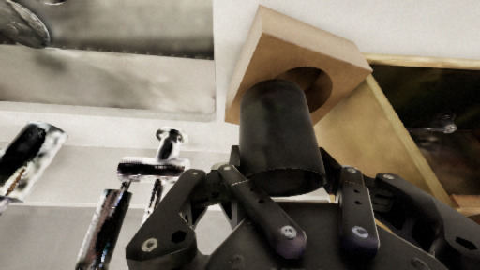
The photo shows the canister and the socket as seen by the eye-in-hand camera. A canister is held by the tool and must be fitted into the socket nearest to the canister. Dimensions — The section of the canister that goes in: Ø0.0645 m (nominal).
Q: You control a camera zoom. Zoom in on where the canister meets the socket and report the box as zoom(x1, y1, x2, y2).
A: zoom(170, 0, 380, 210)
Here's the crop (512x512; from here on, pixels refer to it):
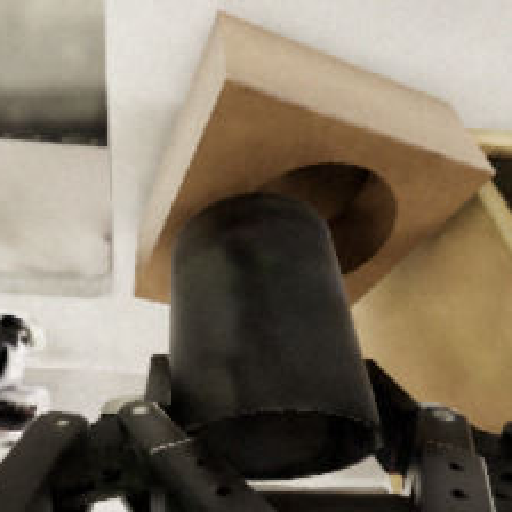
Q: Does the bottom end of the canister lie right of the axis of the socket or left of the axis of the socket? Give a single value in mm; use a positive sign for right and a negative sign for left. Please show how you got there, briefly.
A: Leading end at (248, 252), socket at (308, 234)
Gap along the axis ≈ 1.9 mm
Pushed straight in, it lands at (248, 249)
Its miss has a component of 61.7 px left
Scale that way ≈ 2.56 px/mm
Offset = 61.7 / 2.56 = 24.1 mm
So: -24.1
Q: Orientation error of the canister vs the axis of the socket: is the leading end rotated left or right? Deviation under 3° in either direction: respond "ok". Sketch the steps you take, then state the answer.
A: Leading end at (248, 252)
50 mm back along its center line: (260, 357)
If it were straight, that would be at (262, 356)
The difference has a component of 1.9 px left
At about 2.93 px/mm, that's 1.9 / 2.93 = 0.6 mm
Its tail end leans asin(0.6 / 50) = 1° that way, so its leading end points right
So: ok
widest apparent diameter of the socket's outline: 176 px
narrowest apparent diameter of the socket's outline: 118 px
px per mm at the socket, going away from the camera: 1.8
